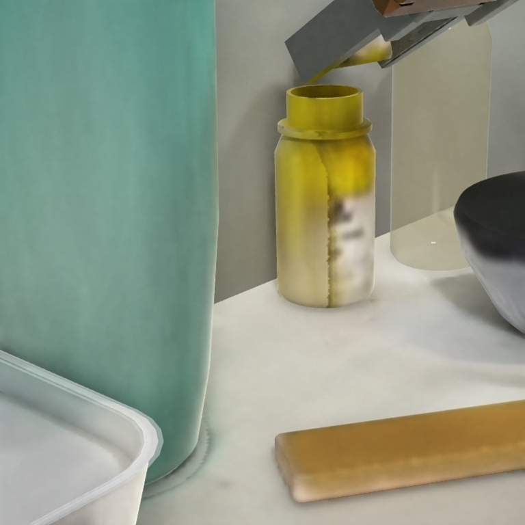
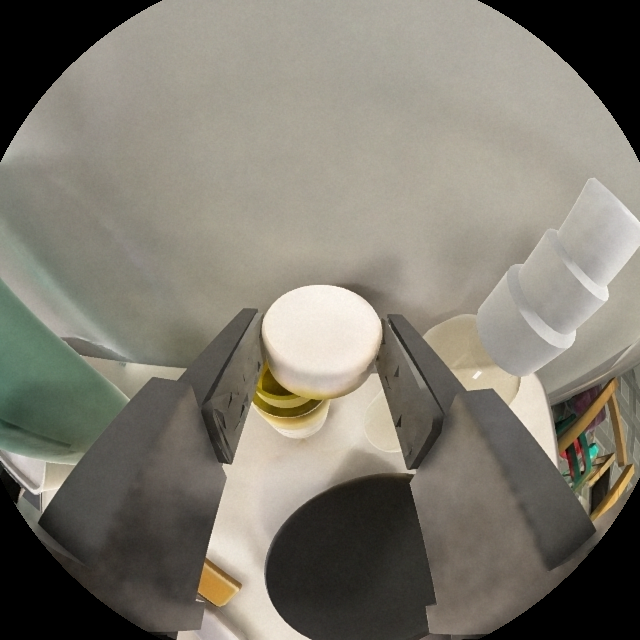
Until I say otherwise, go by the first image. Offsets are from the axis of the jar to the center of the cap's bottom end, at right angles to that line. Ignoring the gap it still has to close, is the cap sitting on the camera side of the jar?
No
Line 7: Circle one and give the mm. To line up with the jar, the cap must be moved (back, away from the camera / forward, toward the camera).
Forward, toward the camera, 8.9 mm
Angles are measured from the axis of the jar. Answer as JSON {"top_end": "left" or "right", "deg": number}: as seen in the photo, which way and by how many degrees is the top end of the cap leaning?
{"top_end": "left", "deg": 8}
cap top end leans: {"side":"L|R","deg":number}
{"side":"L","deg":8}
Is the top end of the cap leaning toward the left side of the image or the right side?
Left side
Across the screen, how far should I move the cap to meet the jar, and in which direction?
7.9 mm to the left
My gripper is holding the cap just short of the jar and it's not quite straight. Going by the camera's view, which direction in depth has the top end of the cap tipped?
Away from the camera
